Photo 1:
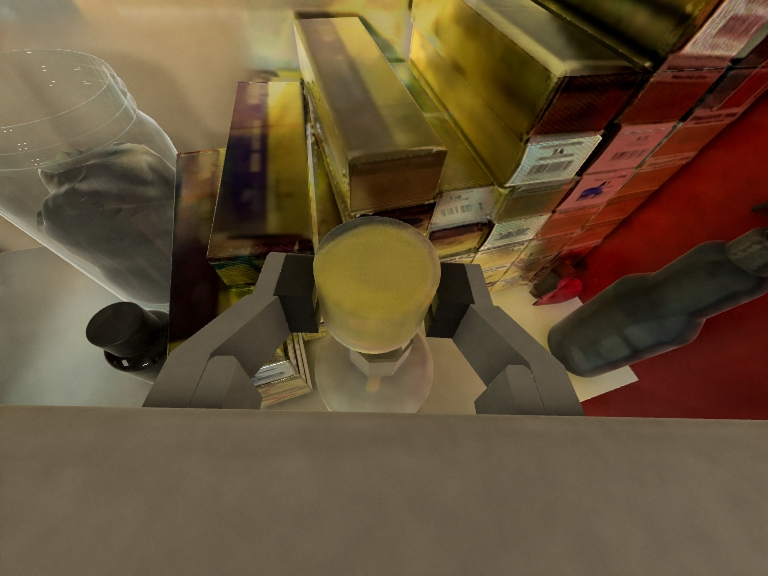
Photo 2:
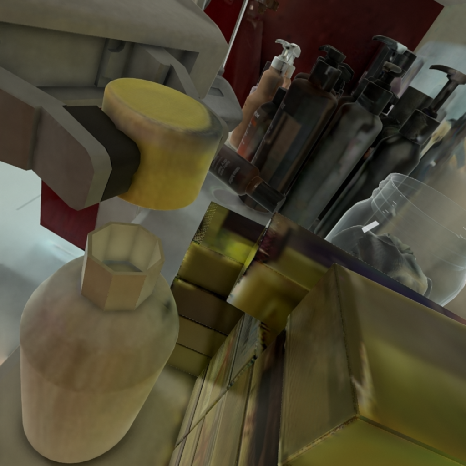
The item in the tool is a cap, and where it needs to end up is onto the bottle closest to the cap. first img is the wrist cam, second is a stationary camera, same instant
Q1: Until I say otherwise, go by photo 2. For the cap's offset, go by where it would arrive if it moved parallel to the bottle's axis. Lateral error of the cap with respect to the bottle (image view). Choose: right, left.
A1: Right
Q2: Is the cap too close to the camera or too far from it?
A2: Too far
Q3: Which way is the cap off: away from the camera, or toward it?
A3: away
